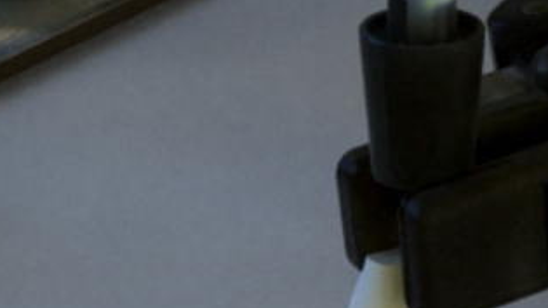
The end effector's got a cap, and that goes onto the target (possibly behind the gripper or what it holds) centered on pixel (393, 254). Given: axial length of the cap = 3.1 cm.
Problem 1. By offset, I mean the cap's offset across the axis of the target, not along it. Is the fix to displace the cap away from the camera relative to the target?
Yes
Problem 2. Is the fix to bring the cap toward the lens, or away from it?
Away from the lens, 3 mm.
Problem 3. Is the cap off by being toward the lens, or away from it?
Toward the lens, 3 mm.
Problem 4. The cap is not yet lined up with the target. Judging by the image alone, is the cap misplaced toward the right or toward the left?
Toward the right
